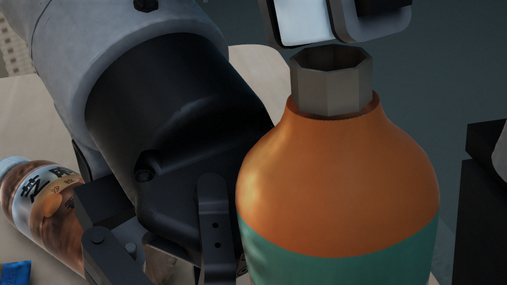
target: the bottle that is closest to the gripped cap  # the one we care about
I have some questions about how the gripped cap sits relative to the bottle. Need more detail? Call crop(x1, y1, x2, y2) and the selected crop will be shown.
crop(250, 0, 430, 180)
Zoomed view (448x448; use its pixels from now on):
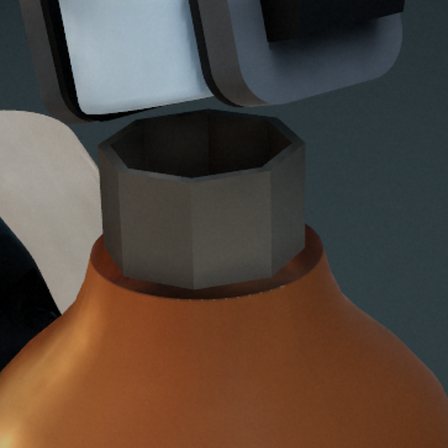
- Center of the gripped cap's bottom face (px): [206, 90]
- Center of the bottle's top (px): [200, 143]
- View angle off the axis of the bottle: 69.4 degrees
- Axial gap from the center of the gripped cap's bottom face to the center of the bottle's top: 7 mm
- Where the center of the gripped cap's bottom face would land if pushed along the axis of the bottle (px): [207, 144]
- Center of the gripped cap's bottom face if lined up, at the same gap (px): [198, 89]
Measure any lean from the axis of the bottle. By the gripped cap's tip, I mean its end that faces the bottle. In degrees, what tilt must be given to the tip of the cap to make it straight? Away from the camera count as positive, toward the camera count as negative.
+15.6°
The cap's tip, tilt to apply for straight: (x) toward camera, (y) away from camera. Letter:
y
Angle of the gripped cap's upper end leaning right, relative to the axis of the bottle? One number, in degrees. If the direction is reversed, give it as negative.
-8.8
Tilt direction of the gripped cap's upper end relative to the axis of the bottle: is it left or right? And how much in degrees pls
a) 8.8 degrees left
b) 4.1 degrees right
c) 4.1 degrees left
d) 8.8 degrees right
a
